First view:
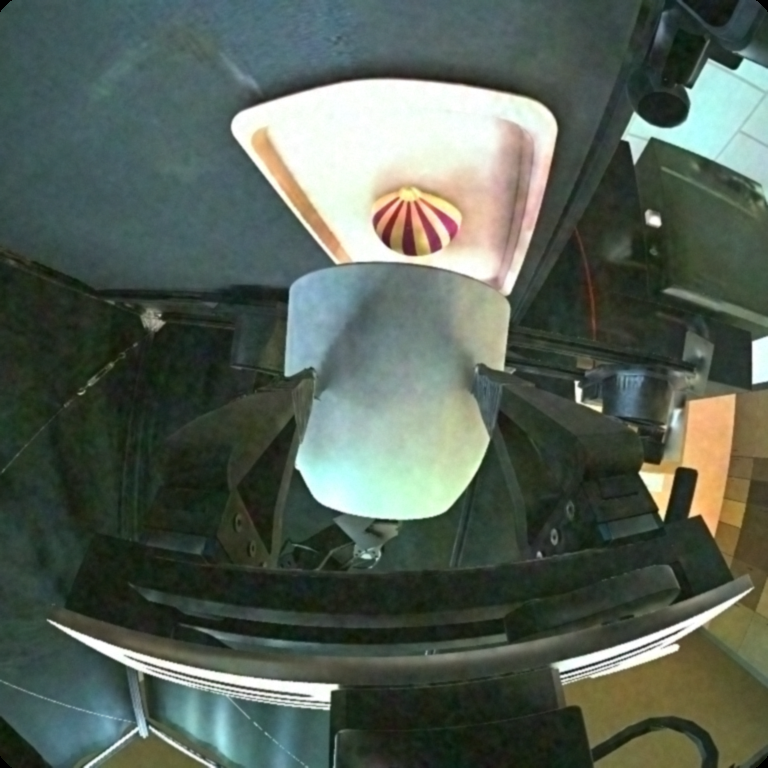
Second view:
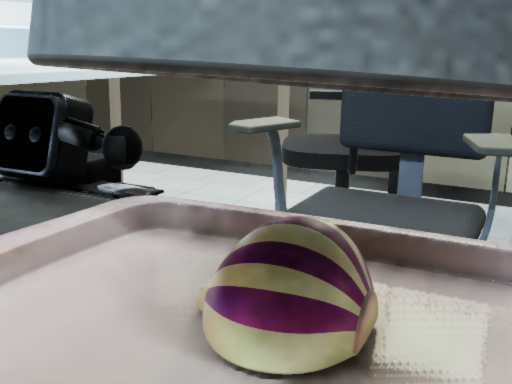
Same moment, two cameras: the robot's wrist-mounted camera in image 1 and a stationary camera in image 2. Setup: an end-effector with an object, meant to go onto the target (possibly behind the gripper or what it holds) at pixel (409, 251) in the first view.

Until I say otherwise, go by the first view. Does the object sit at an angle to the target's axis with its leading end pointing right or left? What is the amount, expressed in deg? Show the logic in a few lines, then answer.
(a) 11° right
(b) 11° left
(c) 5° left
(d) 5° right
Leading end at (399,304)
50 mm back along its center line: (392,391)
If it were straight, that would be at (384,390)
The difference has a component of 8.1 px right
At about 1.82 px/mm, that's 8.1 / 1.82 = 4.5 mm
Its tail end leans asin(4.5 / 50) = 5° that way, so its leading end points left
Answer: c

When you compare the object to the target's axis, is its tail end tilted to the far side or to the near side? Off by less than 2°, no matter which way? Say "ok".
ok

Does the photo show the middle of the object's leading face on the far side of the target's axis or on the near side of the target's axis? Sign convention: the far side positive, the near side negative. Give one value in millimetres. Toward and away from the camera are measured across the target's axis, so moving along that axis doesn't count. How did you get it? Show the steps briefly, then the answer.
The first view: leading end at (399,304), target at (409,251)
The second view: leading end at (296,87), target at (298,222)
Let g be the gap along the axis, d the offset away from the first view's camera, and s the offset to the right in the first view
s ≈ -0.4 mm
In the first view it looks 30.6 mm out along the axis: 0.9 g + 0.44 d = 30.6
In the second view it looks -1.7 mm across the axis (right is positive): 0.84 d + 0.55 s = -1.7
Solving: g = 34.9 mm, d = -1.8 mm
Answer: -1.8

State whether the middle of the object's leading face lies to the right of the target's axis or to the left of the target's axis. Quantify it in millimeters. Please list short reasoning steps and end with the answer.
Leading end at (399,304), target at (409,251)
Gap along the axis ≈ 34.9 mm
Pushed straight on, it lands at (409,250)
Its miss has a component of 0.6 px left
Scale that way ≈ 1.67 px/mm
Offset = 0.6 / 1.67 = 0.4 mm
Answer: 0.4 mm left

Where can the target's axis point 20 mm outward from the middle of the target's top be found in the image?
(404,281)

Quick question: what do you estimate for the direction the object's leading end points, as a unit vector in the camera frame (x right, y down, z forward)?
[0.09, -0.99, 0.09]

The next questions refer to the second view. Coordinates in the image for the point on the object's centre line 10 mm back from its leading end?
(299,46)

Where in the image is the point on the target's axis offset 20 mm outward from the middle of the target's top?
(301,147)

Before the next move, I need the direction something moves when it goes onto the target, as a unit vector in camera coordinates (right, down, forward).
[-0.02, 0.97, 0.24]

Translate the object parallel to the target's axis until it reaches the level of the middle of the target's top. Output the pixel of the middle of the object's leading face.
(291,221)

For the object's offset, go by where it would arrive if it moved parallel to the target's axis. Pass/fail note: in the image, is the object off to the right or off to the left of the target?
Off to the left
